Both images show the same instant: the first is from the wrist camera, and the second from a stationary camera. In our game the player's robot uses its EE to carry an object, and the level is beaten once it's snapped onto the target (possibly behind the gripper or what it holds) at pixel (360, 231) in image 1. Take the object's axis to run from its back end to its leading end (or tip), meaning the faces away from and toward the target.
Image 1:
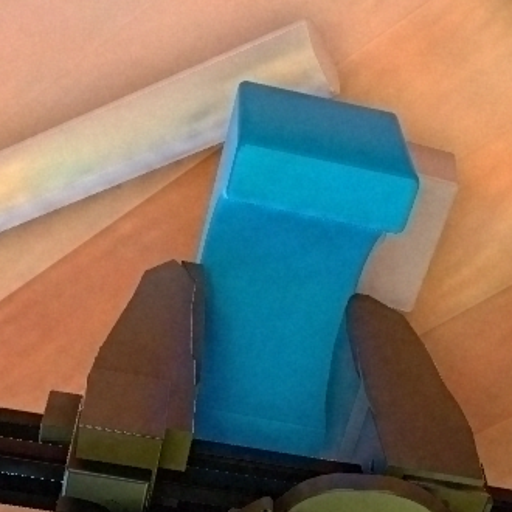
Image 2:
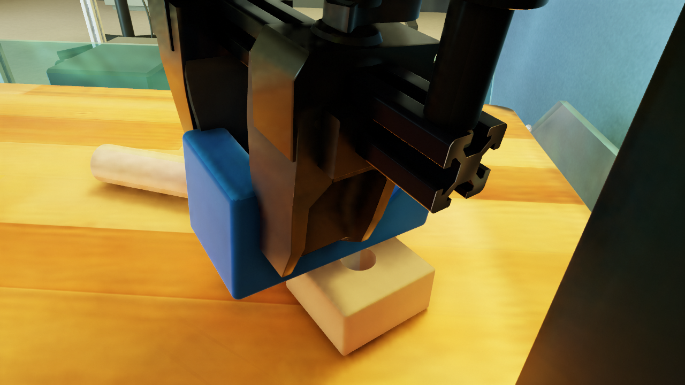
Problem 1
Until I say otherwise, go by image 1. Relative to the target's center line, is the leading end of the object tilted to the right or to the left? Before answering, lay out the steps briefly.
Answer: Leading end at (278, 240)
20 mm back along its center line: (282, 295)
If it were straight, that would be at (267, 296)
The difference has a component of 14.3 px to the right
At about 5.79 px/mm, that's 14.3 / 5.79 = 2.5 mm
Its back end leans asin(2.5 / 20) = 7° that way, so its leading end points to the left
So: left

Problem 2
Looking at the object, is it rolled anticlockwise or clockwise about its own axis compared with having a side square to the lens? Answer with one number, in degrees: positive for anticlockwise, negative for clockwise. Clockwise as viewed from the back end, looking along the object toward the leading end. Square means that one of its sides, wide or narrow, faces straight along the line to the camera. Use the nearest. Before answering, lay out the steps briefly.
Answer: Across its leading end, its midline runs from (204, 225) to (352, 255)
Square to the camera, that would run from (203, 245) to (355, 236)
So it's rolled about 17° clockwise
So: -17

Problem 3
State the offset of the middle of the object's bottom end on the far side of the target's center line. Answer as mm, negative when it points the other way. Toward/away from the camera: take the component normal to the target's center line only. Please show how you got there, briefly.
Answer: Image 1: leading end at (278, 240), target at (360, 231)
Image 2: leading end at (314, 226), target at (358, 258)
Let g be the gap along the axis, d the offset away from image 1's camera, and s the offset to the right in image 1
s ≈ -15.2 mm
In image 1 it looks 2.6 mm out along the axis: 0.48 g + 0.88 d + 0.07 s = 2.6
In image 2 it looks 7.9 mm out along the axis: 0.76 g - 0.48 d - 0.44 s = 7.9
Solving: g = 3.1 mm, d = 2.4 mm
So: 2.4

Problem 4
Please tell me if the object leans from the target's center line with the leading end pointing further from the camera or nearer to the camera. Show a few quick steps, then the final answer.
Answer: If it were straight, the object would be seen about 30° from end-on
It's seen about 28° from end-on
Its back end leans 30 - 28 = 2° nearer to the camera, so its leading end points further from the camera
So: further
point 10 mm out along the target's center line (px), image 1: (359, 258)
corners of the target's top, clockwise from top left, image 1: (304, 143), (460, 182), (412, 314), (268, 278)
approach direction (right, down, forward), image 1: [0.13, -0.49, 0.86]
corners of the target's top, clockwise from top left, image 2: (282, 249), (367, 213), (438, 267), (345, 318)
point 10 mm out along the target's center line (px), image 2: (360, 228)
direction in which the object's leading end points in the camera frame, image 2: [-0.13, 0.80, 0.59]
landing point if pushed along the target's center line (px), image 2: (314, 235)
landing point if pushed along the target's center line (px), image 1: (280, 232)
